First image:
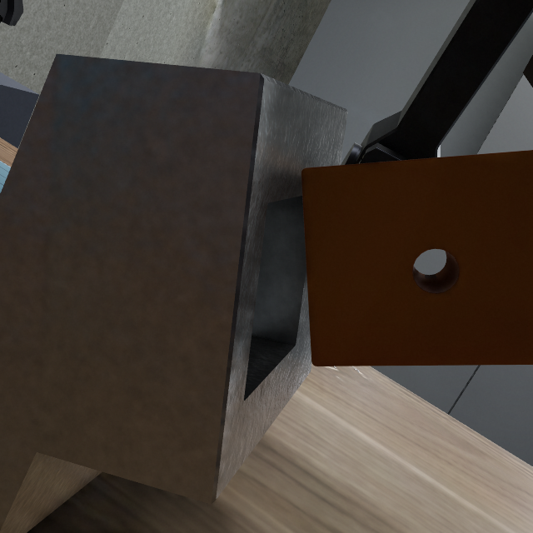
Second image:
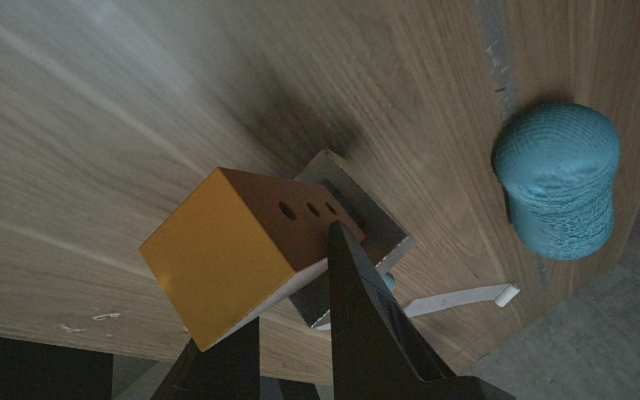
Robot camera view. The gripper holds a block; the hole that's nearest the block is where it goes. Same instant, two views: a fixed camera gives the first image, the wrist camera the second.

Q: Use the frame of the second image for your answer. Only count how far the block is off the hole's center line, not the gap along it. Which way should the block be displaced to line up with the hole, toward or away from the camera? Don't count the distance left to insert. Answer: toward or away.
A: away
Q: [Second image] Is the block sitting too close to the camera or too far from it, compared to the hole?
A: Too close
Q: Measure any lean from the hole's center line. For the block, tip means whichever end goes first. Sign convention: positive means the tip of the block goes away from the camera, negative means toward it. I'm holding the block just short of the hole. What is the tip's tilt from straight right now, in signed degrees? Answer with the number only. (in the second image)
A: 8.3
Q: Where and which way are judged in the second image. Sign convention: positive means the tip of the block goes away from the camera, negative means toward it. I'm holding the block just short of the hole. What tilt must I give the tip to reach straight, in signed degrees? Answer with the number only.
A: -8.3
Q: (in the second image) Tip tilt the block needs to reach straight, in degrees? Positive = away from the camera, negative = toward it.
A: -8.3°
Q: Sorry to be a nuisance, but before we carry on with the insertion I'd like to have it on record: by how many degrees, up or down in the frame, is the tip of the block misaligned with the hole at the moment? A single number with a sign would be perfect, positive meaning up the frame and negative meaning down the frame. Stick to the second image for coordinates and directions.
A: +9.9°
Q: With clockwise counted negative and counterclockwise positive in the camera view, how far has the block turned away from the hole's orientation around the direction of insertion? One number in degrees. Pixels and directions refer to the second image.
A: -5.1°
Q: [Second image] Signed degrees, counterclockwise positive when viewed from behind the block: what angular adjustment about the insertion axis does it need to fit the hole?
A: +5.1
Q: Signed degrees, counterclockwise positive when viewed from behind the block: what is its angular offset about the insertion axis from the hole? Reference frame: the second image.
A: -5.1
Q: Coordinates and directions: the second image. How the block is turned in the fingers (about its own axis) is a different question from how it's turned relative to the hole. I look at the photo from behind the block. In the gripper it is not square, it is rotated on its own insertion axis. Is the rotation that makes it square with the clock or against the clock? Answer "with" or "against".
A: with
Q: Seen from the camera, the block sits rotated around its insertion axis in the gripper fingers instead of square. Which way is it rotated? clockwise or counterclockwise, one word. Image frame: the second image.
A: counterclockwise
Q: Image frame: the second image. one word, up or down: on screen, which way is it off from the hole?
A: down
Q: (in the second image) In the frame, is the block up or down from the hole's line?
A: It's down from the line in the frame.
